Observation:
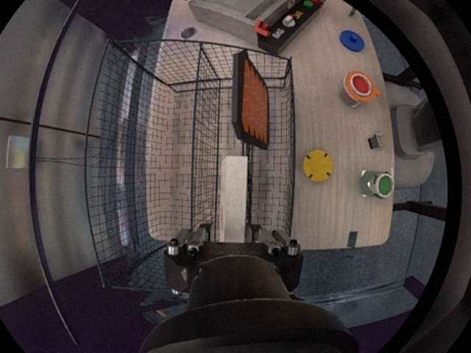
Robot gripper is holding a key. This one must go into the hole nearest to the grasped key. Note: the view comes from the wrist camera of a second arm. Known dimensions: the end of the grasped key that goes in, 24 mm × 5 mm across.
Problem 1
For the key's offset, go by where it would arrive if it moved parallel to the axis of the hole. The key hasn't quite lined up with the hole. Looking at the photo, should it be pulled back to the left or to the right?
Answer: It should be pulled back to the left.
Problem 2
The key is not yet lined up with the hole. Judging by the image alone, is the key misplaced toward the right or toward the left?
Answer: Toward the right
